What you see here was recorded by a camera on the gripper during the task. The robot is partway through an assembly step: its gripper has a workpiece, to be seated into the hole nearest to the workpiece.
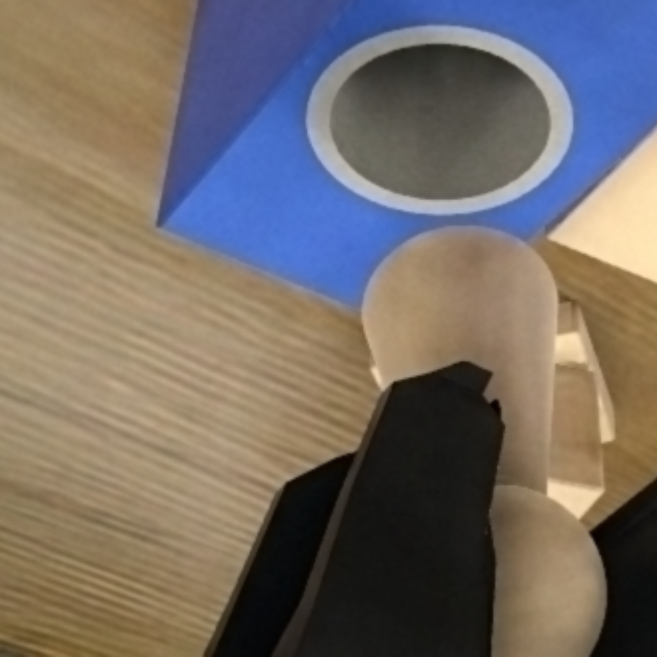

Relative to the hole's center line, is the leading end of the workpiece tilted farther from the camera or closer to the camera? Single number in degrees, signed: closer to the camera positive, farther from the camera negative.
-18

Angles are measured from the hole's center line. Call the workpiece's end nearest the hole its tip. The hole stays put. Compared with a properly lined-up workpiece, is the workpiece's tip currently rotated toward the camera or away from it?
The tip is rotated 18° away from the camera.
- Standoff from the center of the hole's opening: 26.3 mm
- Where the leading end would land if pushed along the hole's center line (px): x=460, y=156
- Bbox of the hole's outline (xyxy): [329, 43, 550, 200]
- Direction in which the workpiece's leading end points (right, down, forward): [-0.15, -0.47, 0.87]
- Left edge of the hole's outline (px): x=329, y=125
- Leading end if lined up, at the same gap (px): x=438, y=277
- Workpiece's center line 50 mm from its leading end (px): x=499, y=593
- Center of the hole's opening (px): x=440, y=126
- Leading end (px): x=460, y=307

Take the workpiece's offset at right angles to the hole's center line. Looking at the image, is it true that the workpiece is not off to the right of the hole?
No

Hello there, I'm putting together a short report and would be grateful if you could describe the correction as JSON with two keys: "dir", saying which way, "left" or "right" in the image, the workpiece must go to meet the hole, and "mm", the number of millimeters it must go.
{"dir": "left", "mm": 2.7}

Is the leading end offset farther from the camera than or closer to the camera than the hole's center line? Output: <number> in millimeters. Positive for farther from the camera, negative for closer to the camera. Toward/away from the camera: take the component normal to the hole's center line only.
5.8

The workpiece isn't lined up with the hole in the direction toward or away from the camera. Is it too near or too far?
Too far
